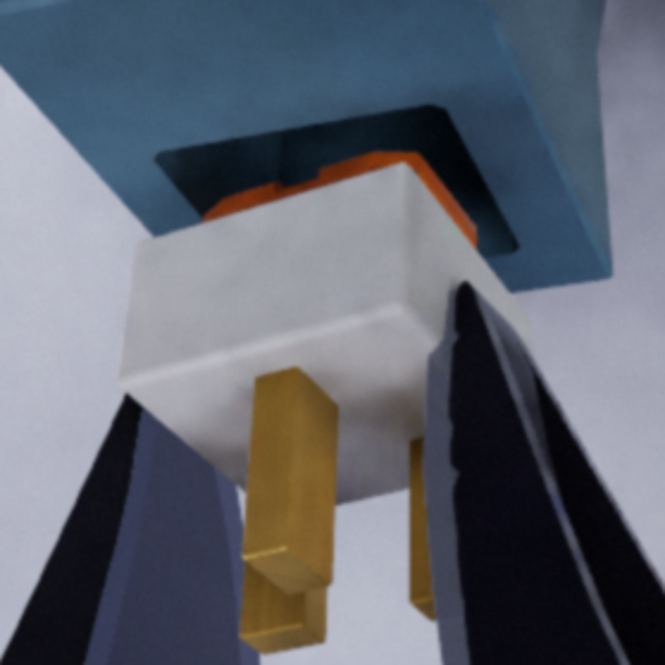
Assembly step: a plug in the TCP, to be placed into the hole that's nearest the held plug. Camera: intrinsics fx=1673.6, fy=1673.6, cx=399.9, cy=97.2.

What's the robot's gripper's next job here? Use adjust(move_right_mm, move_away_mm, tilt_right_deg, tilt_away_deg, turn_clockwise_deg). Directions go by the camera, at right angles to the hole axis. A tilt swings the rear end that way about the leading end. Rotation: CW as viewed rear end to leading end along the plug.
adjust(0.3, 3.4, 0, 6, 8)
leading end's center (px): (340, 219)
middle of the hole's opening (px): (344, 205)
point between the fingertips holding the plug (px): (336, 353)
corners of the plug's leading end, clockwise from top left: (189, 202), (410, 134), (488, 236), (278, 295)
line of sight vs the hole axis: 59 deg
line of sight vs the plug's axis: 53 deg
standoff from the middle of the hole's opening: 3.5 mm
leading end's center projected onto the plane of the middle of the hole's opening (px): (341, 185)
